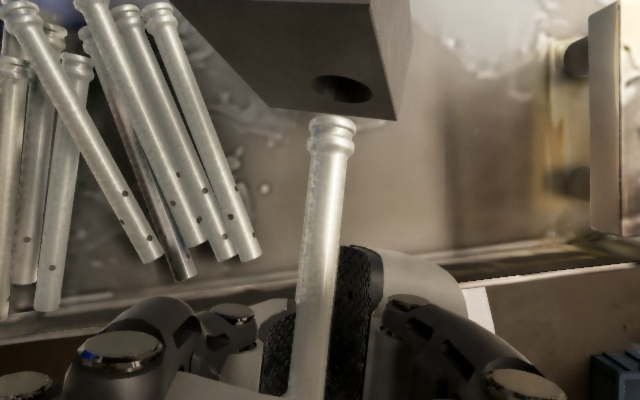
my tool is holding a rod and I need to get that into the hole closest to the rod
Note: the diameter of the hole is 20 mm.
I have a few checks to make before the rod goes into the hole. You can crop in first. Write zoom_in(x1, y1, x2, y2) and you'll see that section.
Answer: zoom_in(180, 20, 480, 320)
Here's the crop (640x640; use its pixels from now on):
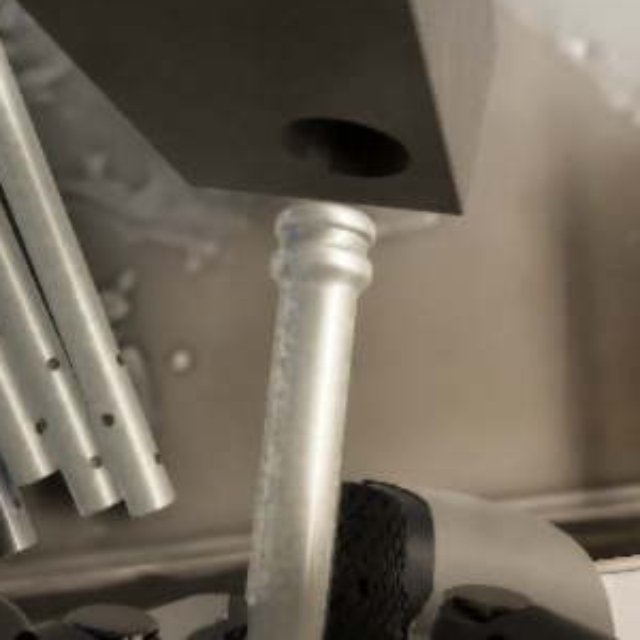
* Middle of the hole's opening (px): (344, 149)
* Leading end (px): (326, 218)
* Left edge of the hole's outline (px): (278, 135)
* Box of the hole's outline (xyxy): [279, 117, 410, 177]
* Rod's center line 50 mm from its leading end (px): (289, 563)
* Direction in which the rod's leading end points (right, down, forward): [0.11, -0.98, 0.15]
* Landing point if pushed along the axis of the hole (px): (342, 147)
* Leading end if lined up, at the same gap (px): (329, 220)
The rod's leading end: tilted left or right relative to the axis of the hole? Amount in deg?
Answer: Left, 6°
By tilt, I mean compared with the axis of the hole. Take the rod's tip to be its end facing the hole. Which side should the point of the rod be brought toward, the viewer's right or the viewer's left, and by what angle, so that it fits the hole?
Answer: The viewer's right, 6°
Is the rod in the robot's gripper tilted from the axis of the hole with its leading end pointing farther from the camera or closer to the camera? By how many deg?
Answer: Farther, 1°
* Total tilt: 6°
